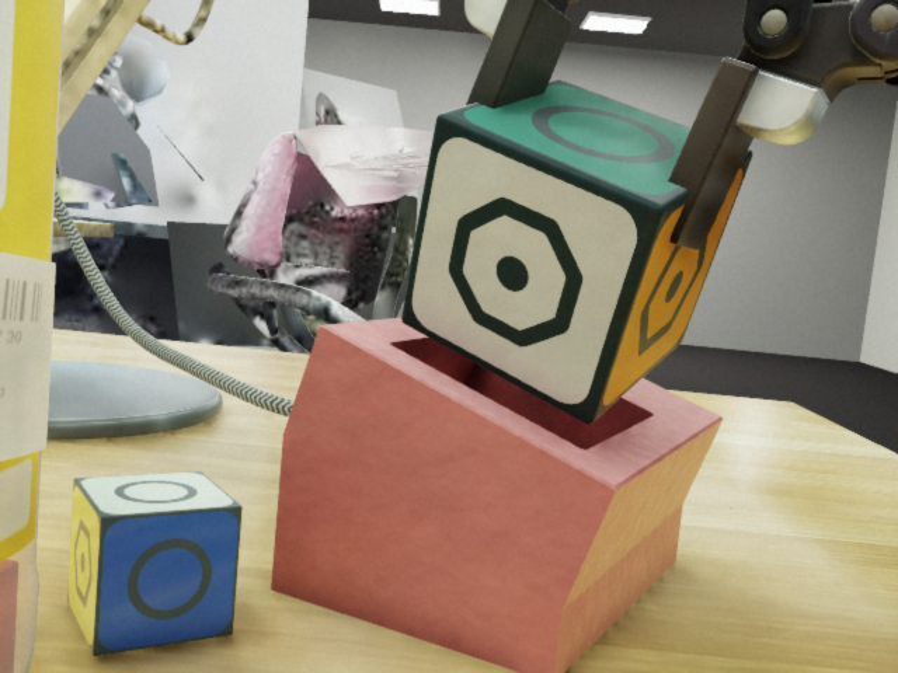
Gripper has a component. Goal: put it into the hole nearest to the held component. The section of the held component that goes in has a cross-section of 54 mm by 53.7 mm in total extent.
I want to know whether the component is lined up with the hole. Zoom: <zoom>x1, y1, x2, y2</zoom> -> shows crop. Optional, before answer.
<zoom>270, 110, 730, 570</zoom>
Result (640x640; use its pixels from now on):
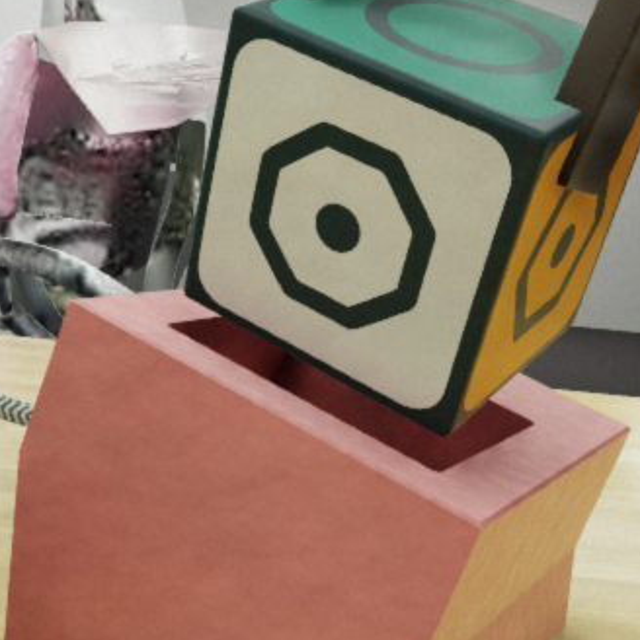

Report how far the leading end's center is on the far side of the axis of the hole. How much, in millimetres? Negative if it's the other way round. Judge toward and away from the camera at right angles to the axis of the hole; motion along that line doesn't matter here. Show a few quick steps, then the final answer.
Leading end at (384, 312), hole at (360, 376)
Gap along the axis ≈ 12.9 mm
Pushed straight in, it lands at (358, 375)
Its miss has a component of 0.2 px away from the camera
Scale that way ≈ 1.47 px/mm
Offset = 0.2 / 1.47 = 0.1 mm
=> 0.1

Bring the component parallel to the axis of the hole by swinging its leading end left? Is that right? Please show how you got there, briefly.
Leading end at (384, 312)
50 mm back along its center line: (457, 53)
If it were straight, that would be at (491, 48)
The difference has a component of 29.0 px left
At about 6.04 px/mm, that's 29.0 / 6.04 = 4.8 mm
Its rear end leans asin(4.8 / 50) = 6° that way, so its leading end points right
=> yes

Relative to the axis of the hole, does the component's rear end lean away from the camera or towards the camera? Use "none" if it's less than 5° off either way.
towards

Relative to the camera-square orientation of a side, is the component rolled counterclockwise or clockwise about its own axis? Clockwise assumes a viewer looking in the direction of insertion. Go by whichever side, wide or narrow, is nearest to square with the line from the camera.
clockwise

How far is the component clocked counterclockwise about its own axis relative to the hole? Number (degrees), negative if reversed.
-1

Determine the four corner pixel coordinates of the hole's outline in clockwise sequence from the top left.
(163, 324), (303, 305), (537, 424), (438, 473)

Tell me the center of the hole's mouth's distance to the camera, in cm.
23.6 cm

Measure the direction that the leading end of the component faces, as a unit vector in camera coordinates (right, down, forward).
[-0.18, 0.83, 0.52]
